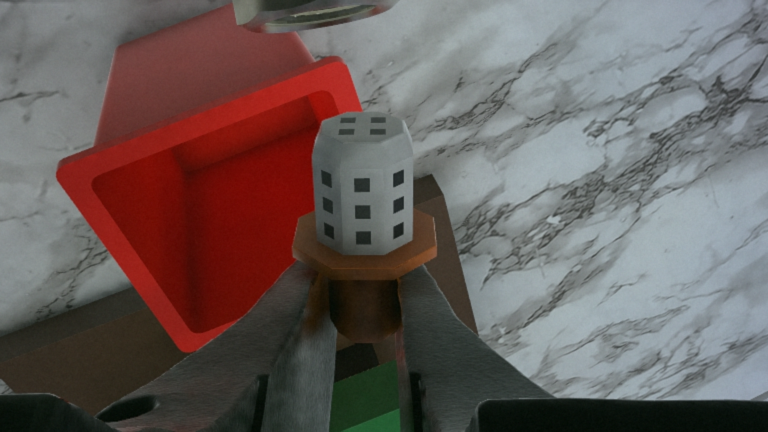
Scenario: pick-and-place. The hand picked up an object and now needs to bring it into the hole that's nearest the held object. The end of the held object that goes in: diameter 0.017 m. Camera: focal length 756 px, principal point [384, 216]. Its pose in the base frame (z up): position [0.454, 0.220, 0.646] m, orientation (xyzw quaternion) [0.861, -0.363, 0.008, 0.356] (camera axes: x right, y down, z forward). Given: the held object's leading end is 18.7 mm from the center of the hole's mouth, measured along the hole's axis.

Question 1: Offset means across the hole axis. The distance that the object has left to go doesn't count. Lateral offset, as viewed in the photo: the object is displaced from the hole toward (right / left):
Right

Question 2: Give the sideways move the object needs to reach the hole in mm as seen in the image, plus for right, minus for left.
-4 mm

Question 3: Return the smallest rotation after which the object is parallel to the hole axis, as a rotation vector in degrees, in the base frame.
[-16, 16, 3]

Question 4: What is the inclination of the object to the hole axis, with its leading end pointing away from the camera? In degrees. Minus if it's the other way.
-22

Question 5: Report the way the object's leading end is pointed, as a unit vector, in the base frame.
[0.66, 0.73, -0.18]

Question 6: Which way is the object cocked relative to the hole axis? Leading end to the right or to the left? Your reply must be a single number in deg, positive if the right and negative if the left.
8

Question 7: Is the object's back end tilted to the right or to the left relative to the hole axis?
left

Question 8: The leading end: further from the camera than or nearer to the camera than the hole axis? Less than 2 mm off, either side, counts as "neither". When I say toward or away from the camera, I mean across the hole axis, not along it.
neither
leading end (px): [362, 125]
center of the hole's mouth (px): [321, 18]
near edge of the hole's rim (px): [318, 10]
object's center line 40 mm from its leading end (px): [367, 317]
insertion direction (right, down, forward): [-0.17, -0.98, -0.13]
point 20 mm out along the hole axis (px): [342, 136]
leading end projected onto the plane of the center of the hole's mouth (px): [343, 13]
